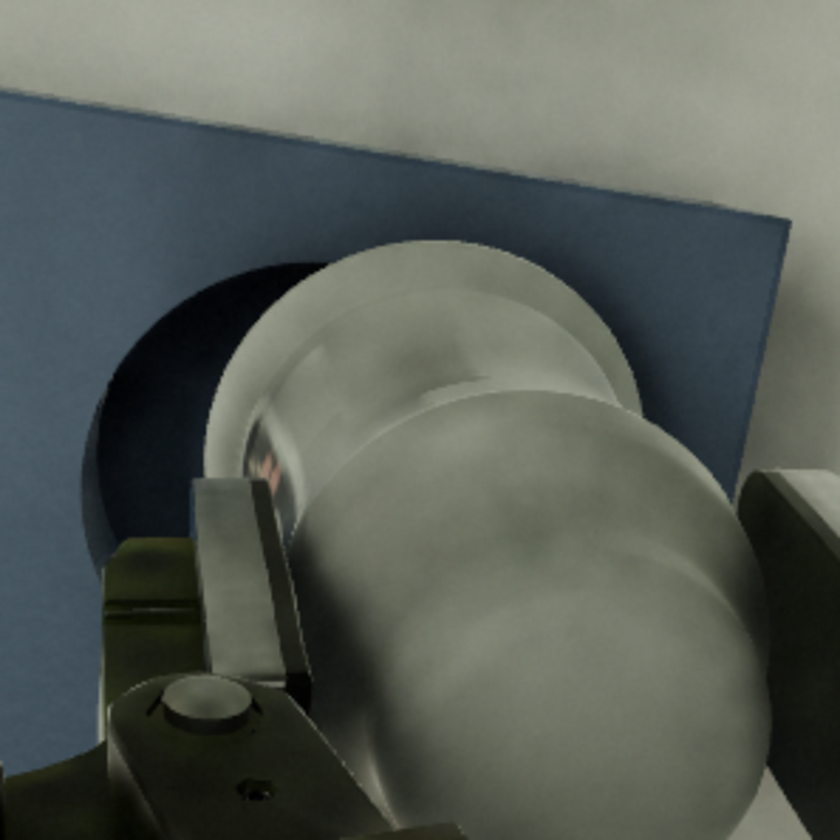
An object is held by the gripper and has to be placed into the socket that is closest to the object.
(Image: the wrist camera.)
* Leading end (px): [422, 453]
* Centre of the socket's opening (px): [312, 494]
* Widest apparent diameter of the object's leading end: 440 px
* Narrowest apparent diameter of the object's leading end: 410 px
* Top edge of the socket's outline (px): [314, 261]
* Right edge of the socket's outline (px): [545, 495]
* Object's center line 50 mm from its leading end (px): [523, 644]
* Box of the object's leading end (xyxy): [204, 238, 637, 655]
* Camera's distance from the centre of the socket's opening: 21.7 cm
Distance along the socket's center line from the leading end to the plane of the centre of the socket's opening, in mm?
Hard to tell from nearly end-on: roughly 2 to 25 mm. A look from the side would settle it.
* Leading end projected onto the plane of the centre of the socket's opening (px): [416, 440]
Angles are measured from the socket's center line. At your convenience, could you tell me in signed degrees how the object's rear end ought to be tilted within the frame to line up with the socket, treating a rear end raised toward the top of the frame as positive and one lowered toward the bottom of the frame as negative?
+8°
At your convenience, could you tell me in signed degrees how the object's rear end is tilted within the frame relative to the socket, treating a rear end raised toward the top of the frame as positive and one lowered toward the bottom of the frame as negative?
-8°
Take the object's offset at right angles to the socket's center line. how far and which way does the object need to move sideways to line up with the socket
11.0 mm left
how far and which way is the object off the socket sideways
11.0 mm right
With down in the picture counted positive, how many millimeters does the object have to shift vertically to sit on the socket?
5.8 mm
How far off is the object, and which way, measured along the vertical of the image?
5.8 mm toward the top
